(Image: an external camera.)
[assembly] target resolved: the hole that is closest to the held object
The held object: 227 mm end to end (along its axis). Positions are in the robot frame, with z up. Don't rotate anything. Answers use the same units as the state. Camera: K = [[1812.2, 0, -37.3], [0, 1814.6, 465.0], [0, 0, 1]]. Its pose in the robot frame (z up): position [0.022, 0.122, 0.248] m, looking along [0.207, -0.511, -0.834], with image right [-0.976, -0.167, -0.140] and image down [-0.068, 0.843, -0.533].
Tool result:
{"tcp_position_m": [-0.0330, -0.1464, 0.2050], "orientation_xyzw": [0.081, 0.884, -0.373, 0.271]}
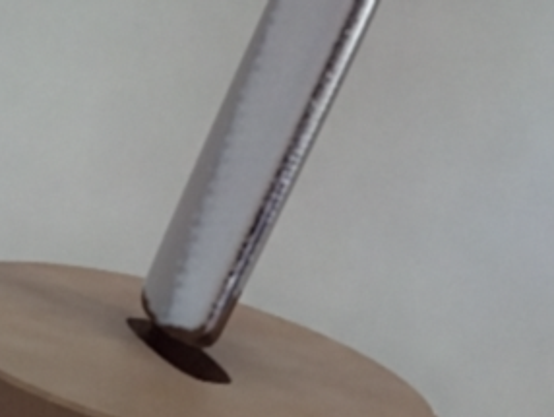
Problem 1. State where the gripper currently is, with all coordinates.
[-0.0330, -0.1464, 0.2050]
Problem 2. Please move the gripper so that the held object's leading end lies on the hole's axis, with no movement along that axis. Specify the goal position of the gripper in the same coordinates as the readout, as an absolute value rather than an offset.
[-0.0344, -0.1441, 0.2065]
